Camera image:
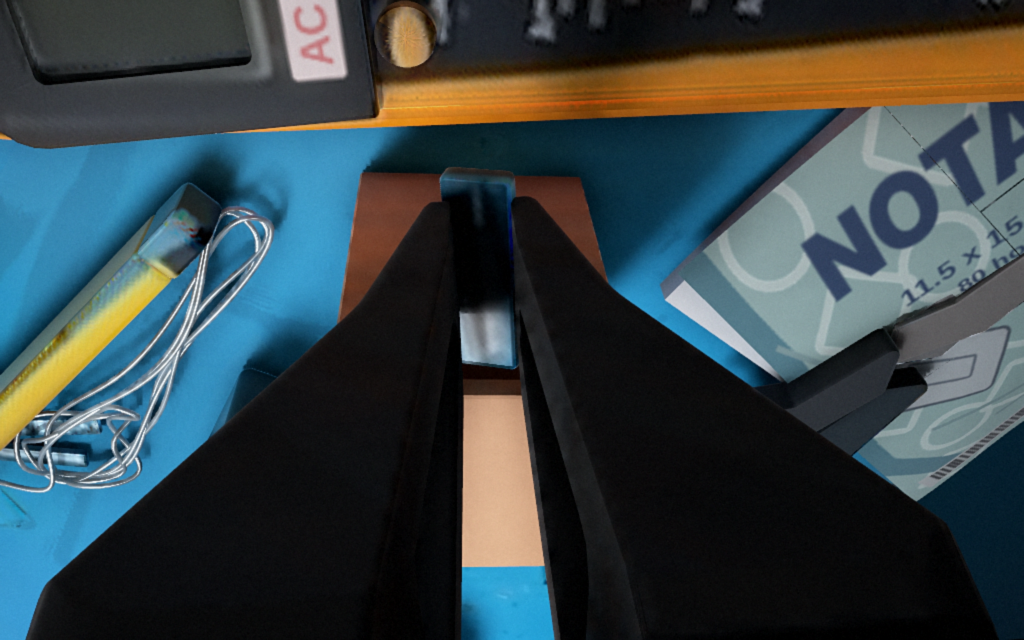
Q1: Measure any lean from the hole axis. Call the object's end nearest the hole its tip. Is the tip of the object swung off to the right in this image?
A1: Yes.

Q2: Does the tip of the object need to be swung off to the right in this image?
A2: No.

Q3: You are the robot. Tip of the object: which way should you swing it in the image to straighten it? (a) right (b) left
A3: b

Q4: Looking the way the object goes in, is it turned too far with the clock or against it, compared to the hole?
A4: With it

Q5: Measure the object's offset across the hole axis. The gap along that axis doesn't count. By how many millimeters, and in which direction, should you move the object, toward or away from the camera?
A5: 3.0 mm away from the camera

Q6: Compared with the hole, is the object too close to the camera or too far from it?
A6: Too close

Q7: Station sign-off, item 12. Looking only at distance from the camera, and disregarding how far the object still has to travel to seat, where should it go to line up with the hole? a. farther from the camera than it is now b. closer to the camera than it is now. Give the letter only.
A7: a

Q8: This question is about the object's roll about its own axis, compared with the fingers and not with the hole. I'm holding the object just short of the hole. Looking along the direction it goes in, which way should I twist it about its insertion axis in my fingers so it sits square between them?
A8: Counterclockwise

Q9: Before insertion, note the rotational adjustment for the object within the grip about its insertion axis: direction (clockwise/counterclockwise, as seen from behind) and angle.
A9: Counterclockwise, 18°

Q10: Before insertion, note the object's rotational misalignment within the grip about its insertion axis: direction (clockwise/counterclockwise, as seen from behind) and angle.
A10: Clockwise, 18°
